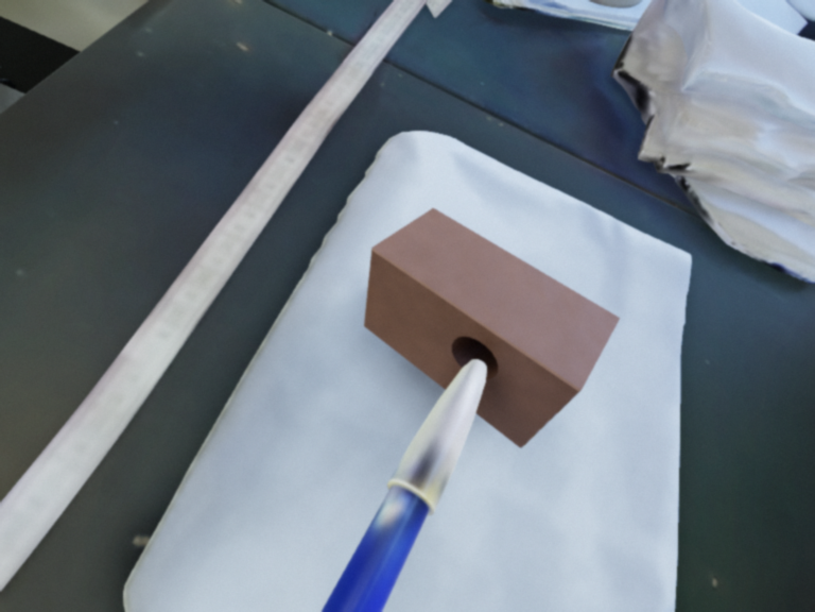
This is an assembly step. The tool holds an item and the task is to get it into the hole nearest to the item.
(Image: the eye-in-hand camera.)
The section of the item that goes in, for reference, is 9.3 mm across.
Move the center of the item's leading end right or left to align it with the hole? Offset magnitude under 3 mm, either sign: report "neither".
neither
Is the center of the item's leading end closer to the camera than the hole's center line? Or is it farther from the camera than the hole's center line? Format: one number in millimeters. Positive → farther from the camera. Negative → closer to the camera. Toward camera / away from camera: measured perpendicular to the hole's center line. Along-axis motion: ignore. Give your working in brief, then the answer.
Leading end at (479, 364), hole at (473, 358)
Gap along the axis ≈ 3.4 mm
Pushed straight in, it lands at (486, 355)
Its miss has a component of 9.7 px closer to the camera
Scale that way ≈ 2.37 px/mm
Offset = 9.7 / 2.37 = 4.1 mm
So: -4.1
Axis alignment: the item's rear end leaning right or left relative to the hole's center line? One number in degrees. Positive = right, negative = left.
+9
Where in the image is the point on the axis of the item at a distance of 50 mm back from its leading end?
(369, 578)
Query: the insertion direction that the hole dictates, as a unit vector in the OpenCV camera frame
[0.62, -0.53, 0.58]
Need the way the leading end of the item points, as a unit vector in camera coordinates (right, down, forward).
[0.48, -0.59, 0.65]
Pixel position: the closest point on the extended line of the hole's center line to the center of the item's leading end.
(467, 366)
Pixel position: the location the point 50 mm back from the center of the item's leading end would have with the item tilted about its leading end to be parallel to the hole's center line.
(329, 544)
